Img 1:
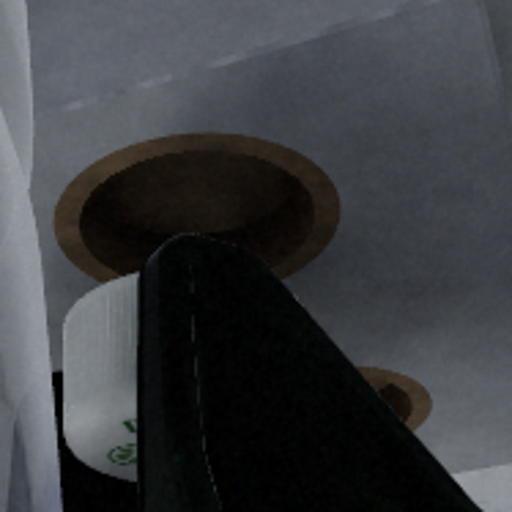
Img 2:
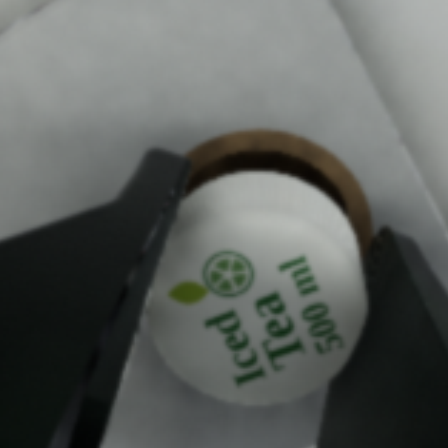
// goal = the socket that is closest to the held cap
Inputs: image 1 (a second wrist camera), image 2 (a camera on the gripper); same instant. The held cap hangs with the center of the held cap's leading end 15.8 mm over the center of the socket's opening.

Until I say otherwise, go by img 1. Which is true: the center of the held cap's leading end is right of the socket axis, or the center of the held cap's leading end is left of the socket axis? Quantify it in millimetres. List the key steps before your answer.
Leading end at (185, 329), socket at (197, 224)
Gap along the axis ≈ 15.8 mm
Pushed straight in, it lands at (179, 226)
Its miss has a component of 17.6 px left
Scale that way ≈ 7.47 px/mm
Offset = 17.6 / 7.47 = 2.4 mm
So: left, 2.4 mm
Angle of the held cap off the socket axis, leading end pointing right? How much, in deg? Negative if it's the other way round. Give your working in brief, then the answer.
Leading end at (185, 329)
10 mm back along its center line: (188, 402)
If it were straight, that would be at (189, 401)
The difference has a component of 1.1 px left
At about 8.28 px/mm, that's 1.1 / 8.28 = 0.1 mm
Its back end leans asin(0.1 / 10) = 1° that way, so its leading end points right
So: 1
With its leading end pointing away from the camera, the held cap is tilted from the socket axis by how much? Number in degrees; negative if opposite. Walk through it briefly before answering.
If it were straight, the held cap would be seen about 60° from end-on
It's seen about 62° from end-on
Its back end leans 62 - 60 = 2° away from the camera, so its leading end points toward the camera
So: -2
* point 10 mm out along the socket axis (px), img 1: (201, 288)
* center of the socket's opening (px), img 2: (258, 240)
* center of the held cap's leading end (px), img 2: (257, 268)
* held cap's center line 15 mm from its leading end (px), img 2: (256, 314)
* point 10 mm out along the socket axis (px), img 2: (260, 265)
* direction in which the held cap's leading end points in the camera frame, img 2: [0.01, -0.40, 0.92]
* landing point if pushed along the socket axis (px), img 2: (255, 227)
